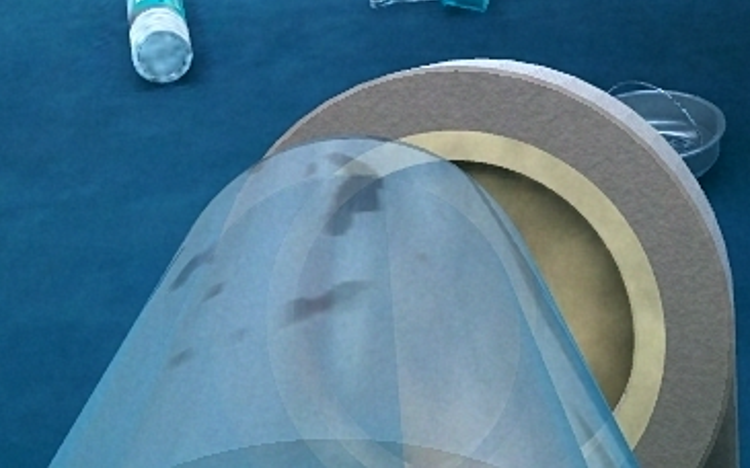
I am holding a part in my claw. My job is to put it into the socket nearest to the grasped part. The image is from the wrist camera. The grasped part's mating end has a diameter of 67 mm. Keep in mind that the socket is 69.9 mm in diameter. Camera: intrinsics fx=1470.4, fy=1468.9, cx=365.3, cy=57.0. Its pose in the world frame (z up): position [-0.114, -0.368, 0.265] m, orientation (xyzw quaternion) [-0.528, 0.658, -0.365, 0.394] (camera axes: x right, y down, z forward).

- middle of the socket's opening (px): (459, 332)
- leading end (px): (354, 313)
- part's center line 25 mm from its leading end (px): (352, 352)
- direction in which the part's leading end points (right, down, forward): [0.00, -0.08, 1.00]
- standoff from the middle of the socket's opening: 33.1 mm
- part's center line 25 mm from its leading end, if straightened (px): (316, 345)
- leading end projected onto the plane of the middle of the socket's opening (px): (394, 279)

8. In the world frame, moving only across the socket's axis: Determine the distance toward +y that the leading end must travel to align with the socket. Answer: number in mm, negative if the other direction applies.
-10.8

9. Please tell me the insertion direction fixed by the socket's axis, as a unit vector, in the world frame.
[0.86, -0.31, -0.40]

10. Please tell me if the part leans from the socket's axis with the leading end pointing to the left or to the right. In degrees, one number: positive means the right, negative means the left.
-14

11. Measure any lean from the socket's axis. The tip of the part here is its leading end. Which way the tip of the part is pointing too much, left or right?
It points too much to the left.

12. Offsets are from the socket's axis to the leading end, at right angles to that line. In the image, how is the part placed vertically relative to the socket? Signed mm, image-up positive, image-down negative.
+10.0 mm

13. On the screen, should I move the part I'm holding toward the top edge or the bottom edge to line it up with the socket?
bottom

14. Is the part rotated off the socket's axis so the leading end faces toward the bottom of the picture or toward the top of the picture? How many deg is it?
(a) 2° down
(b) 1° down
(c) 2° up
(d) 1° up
c
